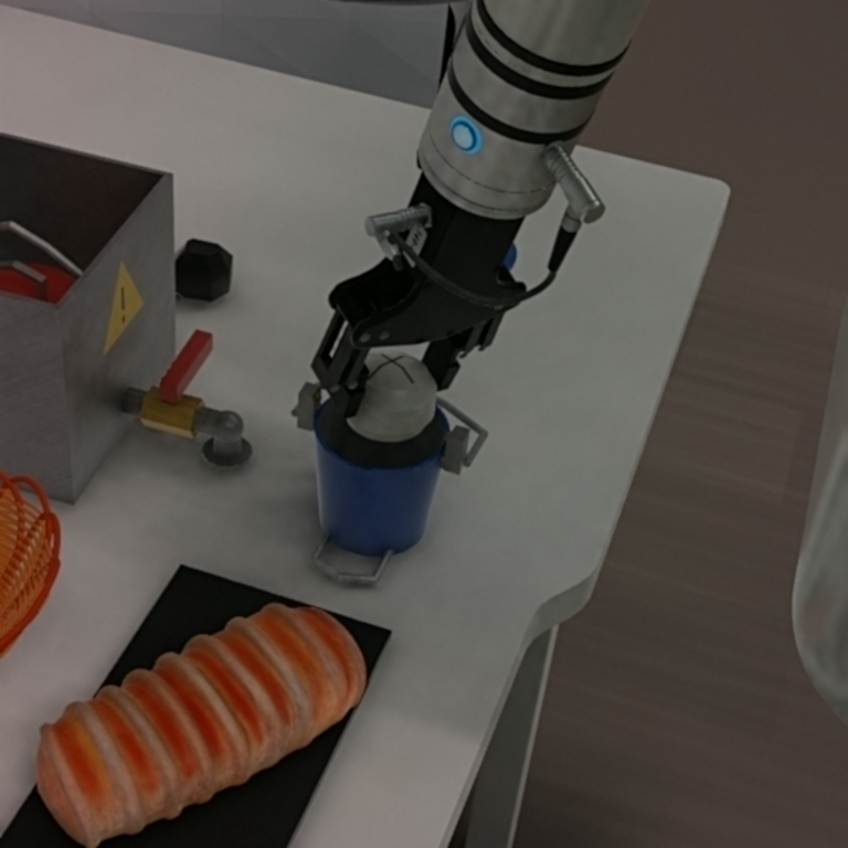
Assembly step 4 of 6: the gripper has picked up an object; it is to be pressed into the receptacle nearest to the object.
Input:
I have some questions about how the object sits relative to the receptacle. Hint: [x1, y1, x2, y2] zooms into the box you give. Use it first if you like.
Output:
[240, 290, 510, 560]
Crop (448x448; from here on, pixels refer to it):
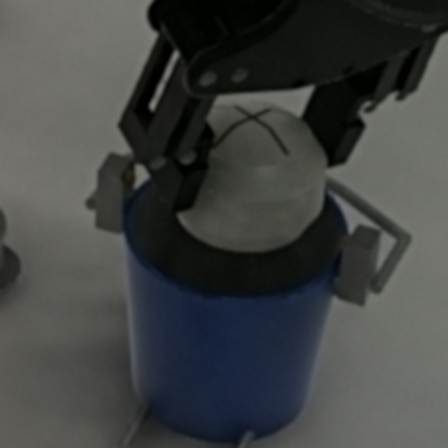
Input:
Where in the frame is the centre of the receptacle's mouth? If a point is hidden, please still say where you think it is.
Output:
(236, 226)
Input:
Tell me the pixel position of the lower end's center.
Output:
(242, 216)
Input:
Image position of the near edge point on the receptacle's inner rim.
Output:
(229, 298)
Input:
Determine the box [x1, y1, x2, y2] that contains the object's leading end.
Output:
[177, 179, 306, 254]
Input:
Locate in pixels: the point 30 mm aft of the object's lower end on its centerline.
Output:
(251, 129)
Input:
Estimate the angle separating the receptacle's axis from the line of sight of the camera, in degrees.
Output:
49.6°
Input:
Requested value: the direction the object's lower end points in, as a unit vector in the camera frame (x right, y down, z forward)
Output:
[-0.10, 0.82, 0.57]
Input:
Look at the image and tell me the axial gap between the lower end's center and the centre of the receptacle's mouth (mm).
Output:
5.8 mm
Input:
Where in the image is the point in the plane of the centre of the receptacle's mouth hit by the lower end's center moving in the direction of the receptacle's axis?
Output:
(240, 231)
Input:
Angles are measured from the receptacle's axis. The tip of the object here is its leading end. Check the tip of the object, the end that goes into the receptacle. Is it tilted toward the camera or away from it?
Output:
Toward the camera
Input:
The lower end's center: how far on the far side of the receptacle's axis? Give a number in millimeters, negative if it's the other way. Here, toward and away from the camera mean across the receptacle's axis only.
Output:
-2.4
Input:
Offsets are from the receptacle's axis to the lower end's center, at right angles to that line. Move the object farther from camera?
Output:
Yes
